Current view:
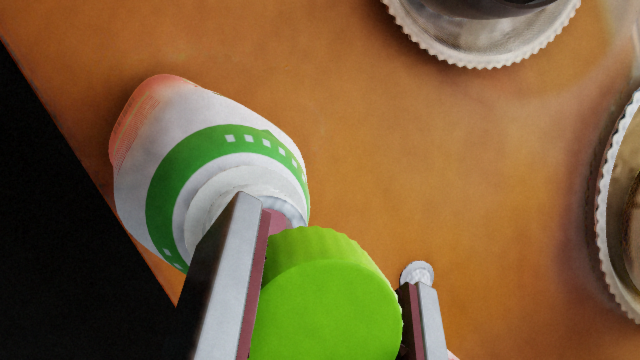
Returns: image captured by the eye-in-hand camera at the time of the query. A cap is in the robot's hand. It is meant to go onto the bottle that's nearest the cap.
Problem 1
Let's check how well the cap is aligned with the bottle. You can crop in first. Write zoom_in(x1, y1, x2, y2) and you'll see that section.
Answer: zoom_in(150, 120, 390, 360)
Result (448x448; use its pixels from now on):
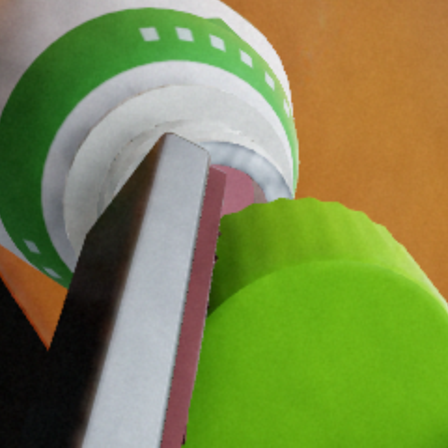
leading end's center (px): (287, 336)
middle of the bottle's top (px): (208, 231)
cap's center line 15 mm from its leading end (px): (319, 403)
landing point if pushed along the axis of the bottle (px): (208, 237)
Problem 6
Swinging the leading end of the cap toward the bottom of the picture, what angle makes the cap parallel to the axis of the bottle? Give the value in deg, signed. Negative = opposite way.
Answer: 0
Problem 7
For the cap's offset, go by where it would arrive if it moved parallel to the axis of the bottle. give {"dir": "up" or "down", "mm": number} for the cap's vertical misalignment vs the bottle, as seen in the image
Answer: {"dir": "down", "mm": 1}
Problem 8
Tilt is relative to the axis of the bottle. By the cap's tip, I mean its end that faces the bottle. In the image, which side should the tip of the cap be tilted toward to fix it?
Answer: Left
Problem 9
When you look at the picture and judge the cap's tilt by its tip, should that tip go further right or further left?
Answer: The tip should go further left.
